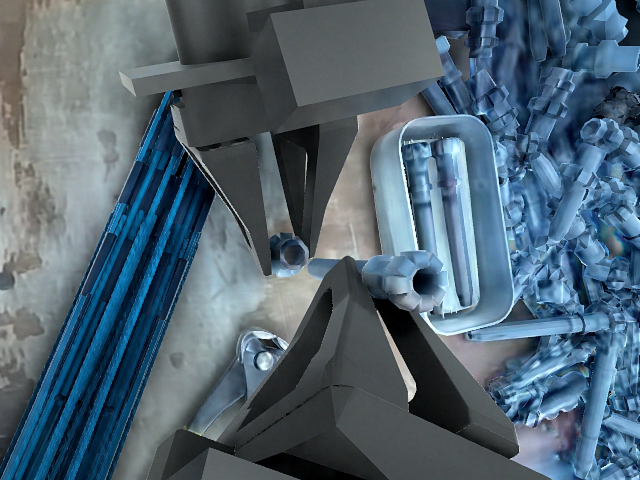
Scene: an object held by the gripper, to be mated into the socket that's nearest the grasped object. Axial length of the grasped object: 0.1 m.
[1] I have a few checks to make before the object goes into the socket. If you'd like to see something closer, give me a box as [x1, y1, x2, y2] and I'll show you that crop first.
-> [260, 230, 360, 330]
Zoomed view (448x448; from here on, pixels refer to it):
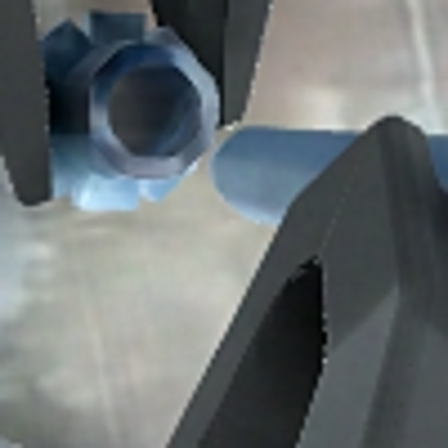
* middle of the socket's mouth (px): [154, 110]
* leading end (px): [237, 168]
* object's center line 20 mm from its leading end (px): [301, 176]
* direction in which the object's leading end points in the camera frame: [-0.33, 0.02, 0.94]
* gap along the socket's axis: 1 mm
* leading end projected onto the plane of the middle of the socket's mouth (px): [233, 168]
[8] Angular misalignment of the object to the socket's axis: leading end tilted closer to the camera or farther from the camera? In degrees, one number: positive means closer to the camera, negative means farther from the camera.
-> 0
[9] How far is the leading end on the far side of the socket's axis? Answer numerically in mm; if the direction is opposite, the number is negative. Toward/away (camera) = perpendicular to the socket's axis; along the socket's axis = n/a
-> 9
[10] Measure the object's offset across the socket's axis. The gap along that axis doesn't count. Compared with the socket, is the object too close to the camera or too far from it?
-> Too far
